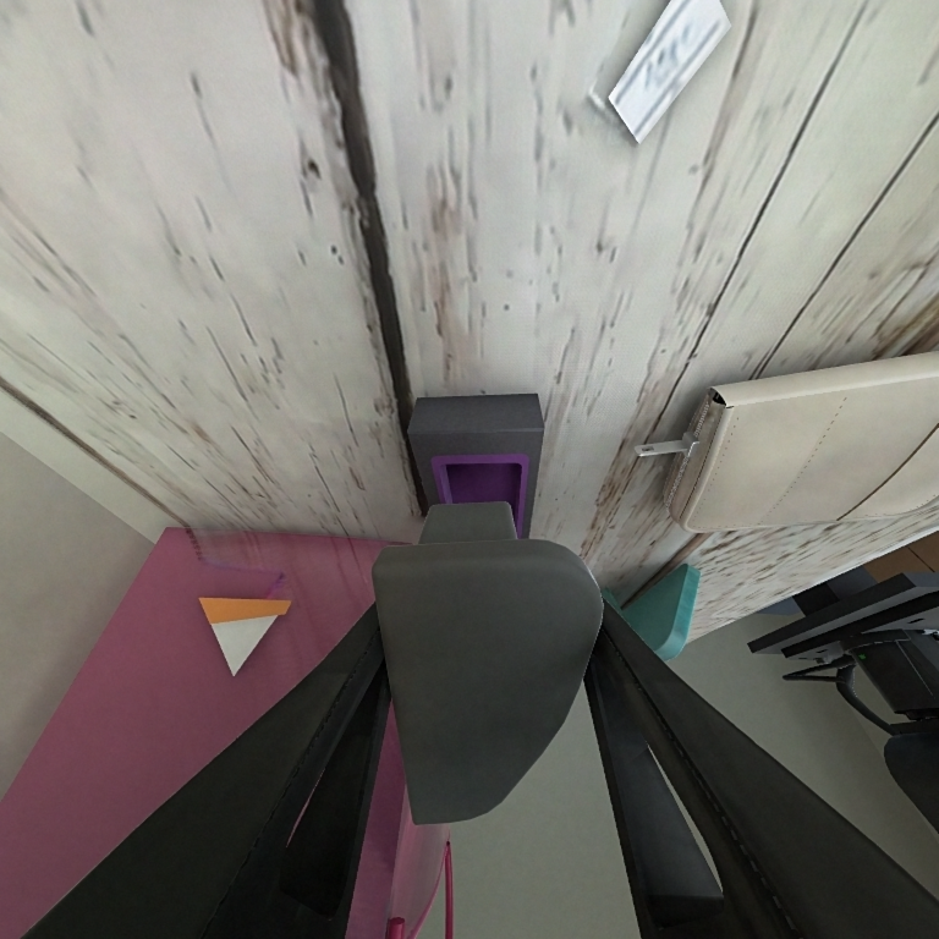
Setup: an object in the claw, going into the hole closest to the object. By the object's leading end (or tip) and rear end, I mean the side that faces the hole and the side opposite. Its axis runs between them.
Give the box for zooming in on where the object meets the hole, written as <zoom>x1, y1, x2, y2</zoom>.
<zoom>170, 390, 570, 790</zoom>
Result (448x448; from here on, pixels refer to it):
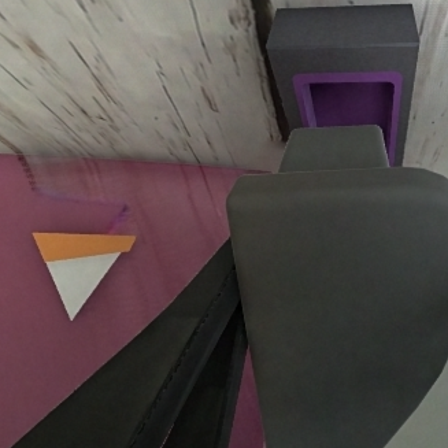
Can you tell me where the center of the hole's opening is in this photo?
(350, 135)
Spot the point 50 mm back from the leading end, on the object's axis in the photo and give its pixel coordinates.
(337, 316)
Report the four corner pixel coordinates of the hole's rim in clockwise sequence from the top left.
(299, 83), (394, 81), (387, 173), (319, 173)
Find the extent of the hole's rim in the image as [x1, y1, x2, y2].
[299, 81, 394, 173]
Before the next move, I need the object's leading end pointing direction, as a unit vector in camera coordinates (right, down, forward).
[0.03, -0.35, 0.94]
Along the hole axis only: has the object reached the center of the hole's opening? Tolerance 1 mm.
No
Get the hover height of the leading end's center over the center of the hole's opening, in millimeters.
32.7 mm
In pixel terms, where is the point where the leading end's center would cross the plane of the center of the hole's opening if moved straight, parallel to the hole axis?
(343, 135)
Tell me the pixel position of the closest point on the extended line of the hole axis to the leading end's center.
(349, 199)
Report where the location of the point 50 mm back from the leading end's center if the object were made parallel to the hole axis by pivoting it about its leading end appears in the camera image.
(335, 350)
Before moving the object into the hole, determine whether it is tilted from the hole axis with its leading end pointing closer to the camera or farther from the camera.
Farther
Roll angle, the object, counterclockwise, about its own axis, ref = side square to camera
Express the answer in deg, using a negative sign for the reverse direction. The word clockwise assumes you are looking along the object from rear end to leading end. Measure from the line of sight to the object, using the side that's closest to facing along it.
5
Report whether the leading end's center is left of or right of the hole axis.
Left
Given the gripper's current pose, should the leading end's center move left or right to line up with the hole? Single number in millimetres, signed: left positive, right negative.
-3.5
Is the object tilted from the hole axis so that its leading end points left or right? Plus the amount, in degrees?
Left, 1°
